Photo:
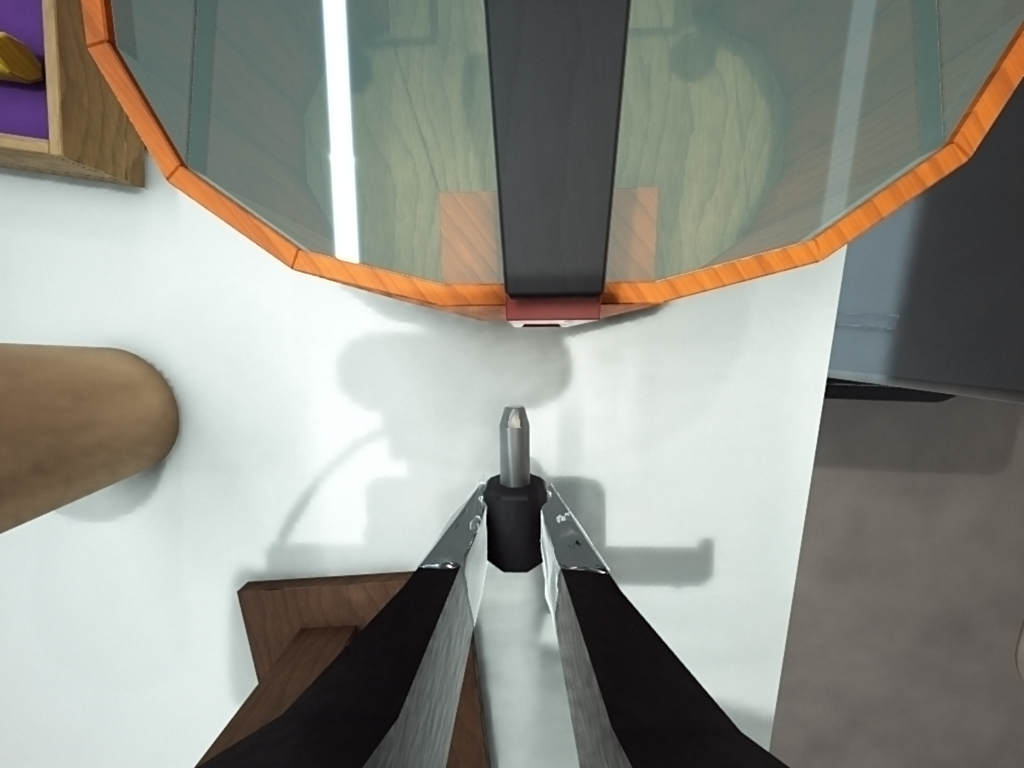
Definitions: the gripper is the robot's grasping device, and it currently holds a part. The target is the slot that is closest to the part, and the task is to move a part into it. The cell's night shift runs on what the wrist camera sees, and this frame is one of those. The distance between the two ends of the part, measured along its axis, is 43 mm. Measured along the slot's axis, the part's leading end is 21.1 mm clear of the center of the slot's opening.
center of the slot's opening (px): (543, 325)
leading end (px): (514, 405)
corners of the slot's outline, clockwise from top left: (522, 323), (570, 323), (558, 325), (523, 326)
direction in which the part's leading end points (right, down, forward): [-0.01, -0.99, -0.12]
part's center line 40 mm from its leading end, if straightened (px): (516, 543)
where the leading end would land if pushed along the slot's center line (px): (513, 325)
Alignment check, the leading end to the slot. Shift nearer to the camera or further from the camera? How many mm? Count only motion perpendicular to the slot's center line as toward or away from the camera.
Hard to tell from this view: somewhere between 12.0 mm nearer and 8.0 mm further. A closer look or another angle would help.
